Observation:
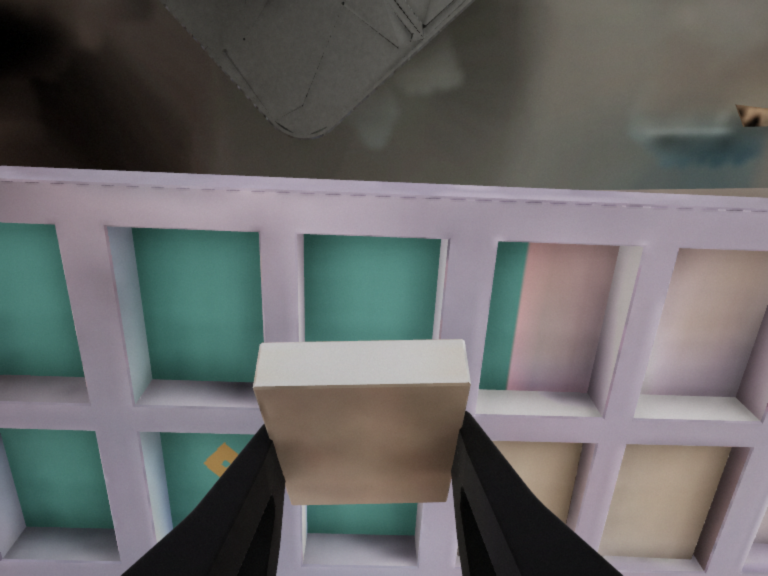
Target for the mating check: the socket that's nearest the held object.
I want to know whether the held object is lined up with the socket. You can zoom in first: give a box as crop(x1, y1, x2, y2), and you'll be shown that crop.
crop(160, 126, 610, 576)
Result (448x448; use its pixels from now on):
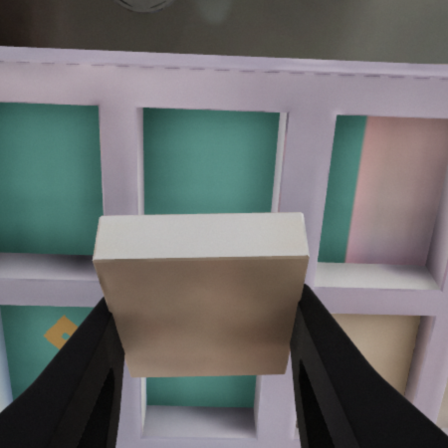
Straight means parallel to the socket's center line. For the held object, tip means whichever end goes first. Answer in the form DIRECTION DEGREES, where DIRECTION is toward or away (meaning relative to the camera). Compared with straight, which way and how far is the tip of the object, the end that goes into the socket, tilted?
toward 25
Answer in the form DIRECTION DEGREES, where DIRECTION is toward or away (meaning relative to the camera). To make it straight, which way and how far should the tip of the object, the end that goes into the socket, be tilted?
away 25
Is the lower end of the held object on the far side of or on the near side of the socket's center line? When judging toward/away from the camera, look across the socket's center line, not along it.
near side
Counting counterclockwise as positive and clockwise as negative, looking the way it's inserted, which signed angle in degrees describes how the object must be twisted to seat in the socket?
-3°
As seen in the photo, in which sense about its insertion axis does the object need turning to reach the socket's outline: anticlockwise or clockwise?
clockwise
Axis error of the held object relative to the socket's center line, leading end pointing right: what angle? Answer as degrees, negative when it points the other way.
-1
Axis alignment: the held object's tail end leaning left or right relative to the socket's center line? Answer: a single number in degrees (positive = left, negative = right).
-1
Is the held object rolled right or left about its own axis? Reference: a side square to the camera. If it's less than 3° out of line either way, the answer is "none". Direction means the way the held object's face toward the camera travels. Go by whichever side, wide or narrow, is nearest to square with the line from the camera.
none
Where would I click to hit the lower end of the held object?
[205, 284]
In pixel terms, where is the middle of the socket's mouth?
[208, 203]
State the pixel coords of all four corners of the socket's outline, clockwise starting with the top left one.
[135, 106], [288, 112], [271, 287], [138, 283]
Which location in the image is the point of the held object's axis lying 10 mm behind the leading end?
[205, 328]
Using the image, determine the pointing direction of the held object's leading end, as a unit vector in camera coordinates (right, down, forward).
[-0.02, -0.74, 0.67]
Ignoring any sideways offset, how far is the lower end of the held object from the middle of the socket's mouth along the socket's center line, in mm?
41 mm
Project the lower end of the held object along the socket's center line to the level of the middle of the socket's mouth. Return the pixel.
[207, 199]
